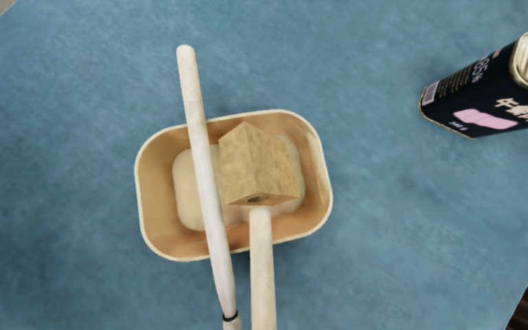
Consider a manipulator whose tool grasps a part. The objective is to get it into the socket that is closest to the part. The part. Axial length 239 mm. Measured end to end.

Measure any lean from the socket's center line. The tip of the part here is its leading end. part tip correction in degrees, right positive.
-9
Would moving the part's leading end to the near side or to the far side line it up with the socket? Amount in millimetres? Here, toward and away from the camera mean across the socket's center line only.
Hard to tell from this view: probably between 4 mm to the near side and 11 mm to the far side. I'd look again from closer, or from another side.
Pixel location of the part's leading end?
(259, 207)
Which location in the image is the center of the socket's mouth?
(258, 199)
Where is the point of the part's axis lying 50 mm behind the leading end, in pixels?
(262, 287)
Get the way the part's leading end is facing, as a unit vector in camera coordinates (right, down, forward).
[-0.04, -0.92, 0.39]
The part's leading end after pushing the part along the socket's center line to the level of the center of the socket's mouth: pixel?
(258, 199)
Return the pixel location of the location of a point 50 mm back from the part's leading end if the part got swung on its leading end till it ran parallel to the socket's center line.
(274, 286)
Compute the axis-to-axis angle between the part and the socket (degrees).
9°
